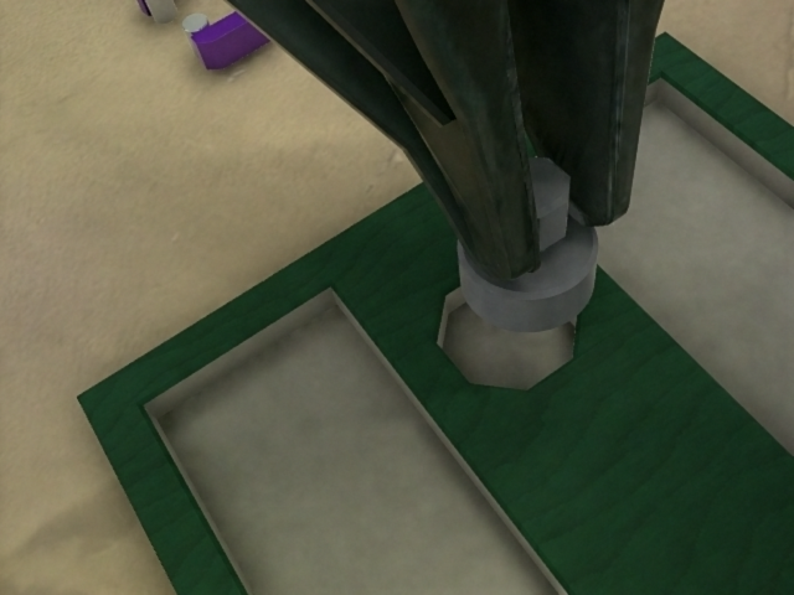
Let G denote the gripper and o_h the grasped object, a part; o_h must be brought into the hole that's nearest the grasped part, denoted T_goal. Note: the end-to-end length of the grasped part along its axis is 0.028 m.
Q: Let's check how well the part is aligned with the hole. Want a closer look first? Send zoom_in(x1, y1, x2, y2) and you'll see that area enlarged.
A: zoom_in(370, 200, 670, 500)
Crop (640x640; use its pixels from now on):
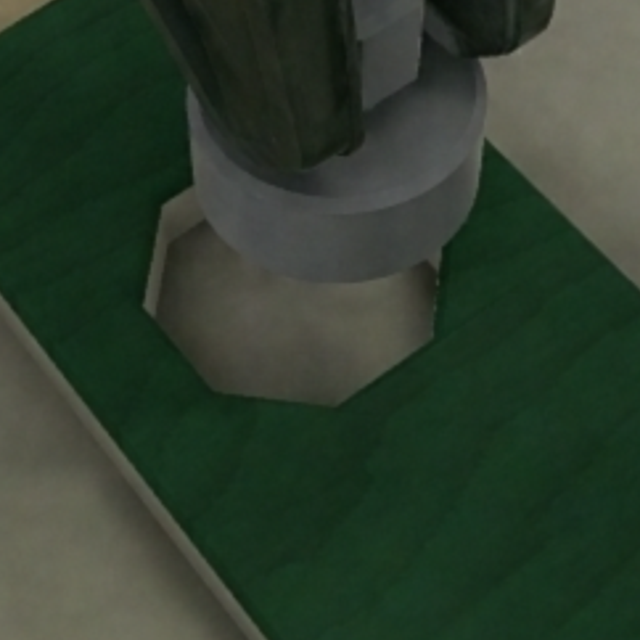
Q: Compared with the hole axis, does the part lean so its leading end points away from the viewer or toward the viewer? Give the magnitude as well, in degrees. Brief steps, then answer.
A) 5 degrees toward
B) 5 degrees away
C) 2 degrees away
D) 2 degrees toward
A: Leading end at [334, 172]
10 mm back along its center line: [335, 104]
If it were straight, that would be at [335, 112]
The difference has a component of 8.3 px away from the viewer
At about 9.49 px/mm, that's 8.3 / 9.49 = 0.9 mm
Its tail end leans asin(0.9 / 10) = 5° that way, so its leading end points toward the viewer
Answer: A
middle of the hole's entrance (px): [292, 265]
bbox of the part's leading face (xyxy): [194, 64, 478, 290]
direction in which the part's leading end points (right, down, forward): [0.12, 0.58, 0.81]
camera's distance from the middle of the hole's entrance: 18.6 cm
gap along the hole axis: 18.5 mm
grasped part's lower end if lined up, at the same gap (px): [290, 169]
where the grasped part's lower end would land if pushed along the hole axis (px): [333, 267]
